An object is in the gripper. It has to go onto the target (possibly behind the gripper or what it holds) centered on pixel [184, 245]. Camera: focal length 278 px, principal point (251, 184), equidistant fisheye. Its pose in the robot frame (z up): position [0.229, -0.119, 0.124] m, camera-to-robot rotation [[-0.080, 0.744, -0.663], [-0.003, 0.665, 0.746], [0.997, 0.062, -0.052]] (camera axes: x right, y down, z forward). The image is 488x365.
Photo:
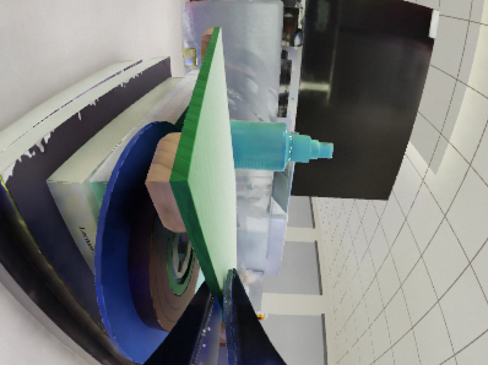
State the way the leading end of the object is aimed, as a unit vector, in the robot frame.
[0.13, 0.04, -0.99]
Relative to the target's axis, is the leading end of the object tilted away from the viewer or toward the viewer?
Toward
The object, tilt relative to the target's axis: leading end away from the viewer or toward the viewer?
Toward
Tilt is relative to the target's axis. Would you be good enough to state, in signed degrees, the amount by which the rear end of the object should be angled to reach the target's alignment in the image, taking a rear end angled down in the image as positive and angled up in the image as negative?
+7°
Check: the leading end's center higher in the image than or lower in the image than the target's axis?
Higher
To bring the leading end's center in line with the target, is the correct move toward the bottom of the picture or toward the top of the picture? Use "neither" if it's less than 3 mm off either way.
Down
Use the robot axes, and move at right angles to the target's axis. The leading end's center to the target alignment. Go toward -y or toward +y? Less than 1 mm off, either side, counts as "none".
+y
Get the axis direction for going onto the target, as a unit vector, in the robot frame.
[0.00, 0.00, -1.00]
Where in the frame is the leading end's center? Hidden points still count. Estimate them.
(208, 183)
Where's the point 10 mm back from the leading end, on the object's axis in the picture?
(226, 182)
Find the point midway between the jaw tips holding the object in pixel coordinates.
(219, 275)
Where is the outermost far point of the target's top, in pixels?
(203, 239)
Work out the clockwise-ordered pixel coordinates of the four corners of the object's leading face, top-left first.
(203, 29), (224, 184), (221, 338), (142, 183)
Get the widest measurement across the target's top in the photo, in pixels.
176 px
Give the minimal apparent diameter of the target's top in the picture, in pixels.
51 px
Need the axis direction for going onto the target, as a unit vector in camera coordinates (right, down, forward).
[-1.00, -0.06, 0.05]
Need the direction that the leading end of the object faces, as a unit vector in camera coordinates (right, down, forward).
[-1.00, 0.06, -0.01]
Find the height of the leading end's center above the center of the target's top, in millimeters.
11.1 mm
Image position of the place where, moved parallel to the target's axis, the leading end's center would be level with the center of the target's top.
(187, 182)
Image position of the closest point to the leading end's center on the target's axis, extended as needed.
(204, 247)
